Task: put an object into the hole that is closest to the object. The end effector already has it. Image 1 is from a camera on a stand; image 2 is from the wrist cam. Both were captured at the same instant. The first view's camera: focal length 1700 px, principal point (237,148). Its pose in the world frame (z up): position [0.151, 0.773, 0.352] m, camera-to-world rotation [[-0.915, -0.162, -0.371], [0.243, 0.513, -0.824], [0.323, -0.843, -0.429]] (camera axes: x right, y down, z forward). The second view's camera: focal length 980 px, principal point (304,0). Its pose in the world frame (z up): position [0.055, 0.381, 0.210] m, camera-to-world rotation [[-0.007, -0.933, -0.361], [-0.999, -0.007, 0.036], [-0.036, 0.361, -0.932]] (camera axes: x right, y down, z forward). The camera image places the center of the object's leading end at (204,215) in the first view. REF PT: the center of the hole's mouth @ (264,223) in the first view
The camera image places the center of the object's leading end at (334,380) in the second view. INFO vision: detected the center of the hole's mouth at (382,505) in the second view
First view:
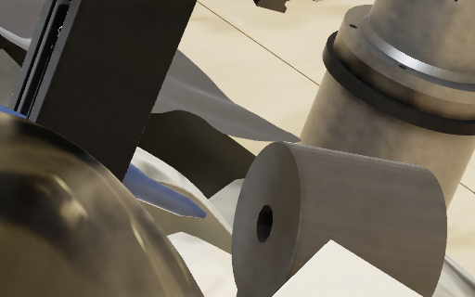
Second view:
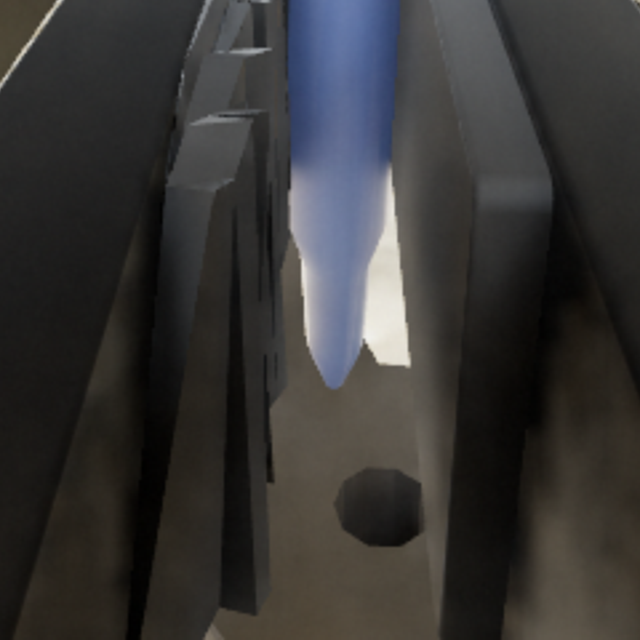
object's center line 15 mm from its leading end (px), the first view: (161,196)
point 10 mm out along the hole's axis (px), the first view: (233,218)
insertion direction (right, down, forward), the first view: [0.91, 0.16, 0.37]
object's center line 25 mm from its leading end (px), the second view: (337,228)
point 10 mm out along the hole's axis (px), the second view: (384,441)
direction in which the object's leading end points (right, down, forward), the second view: [0.01, 0.81, 0.59]
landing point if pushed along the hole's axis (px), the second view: (333,525)
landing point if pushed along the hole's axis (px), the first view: (273,226)

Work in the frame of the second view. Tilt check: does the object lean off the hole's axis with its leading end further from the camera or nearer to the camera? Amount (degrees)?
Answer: 14.8 degrees further

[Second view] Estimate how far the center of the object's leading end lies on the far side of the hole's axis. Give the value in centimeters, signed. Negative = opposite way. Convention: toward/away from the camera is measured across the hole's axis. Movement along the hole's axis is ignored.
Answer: -0.3

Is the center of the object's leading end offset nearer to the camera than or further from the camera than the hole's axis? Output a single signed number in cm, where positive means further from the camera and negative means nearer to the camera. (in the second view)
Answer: -0.3

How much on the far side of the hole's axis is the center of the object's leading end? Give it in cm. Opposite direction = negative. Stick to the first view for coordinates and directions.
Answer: -0.7

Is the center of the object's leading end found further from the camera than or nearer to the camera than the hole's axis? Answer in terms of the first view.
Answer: nearer
